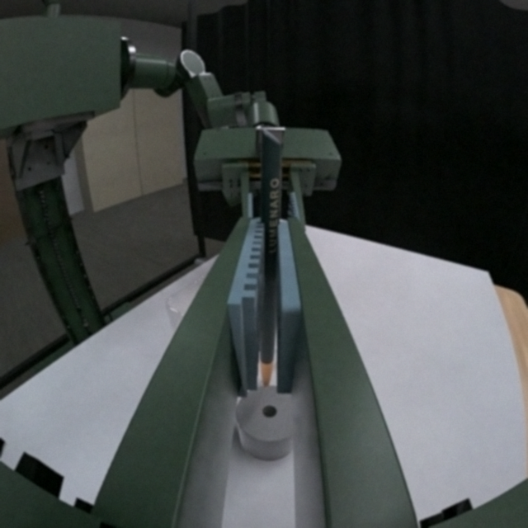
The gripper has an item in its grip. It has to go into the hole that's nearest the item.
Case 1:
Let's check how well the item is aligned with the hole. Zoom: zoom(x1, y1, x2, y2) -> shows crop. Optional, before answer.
zoom(220, 350, 320, 450)
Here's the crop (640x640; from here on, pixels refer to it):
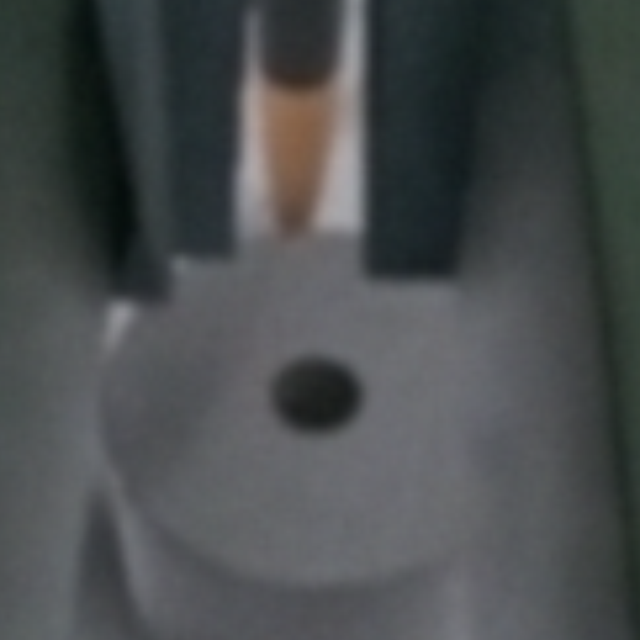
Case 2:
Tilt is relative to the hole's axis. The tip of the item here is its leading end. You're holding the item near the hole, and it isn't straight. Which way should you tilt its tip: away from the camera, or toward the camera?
toward
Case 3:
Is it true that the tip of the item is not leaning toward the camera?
Yes
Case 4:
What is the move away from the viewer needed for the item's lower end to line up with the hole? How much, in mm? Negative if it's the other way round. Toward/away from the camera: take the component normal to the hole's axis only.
-8
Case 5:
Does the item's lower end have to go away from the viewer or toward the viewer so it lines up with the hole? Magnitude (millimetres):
8 mm toward
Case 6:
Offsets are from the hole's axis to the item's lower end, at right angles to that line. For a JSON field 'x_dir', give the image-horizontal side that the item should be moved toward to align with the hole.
right
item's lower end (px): [293, 242]
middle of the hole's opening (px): [316, 395]
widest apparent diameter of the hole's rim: 94 px
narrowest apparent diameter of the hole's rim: 77 px
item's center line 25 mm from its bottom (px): [297, 141]
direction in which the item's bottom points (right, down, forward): [0.00, 0.75, 0.66]
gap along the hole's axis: 19 mm
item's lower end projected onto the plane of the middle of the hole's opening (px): [293, 335]
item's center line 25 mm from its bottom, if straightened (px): [295, 92]
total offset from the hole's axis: 8 mm
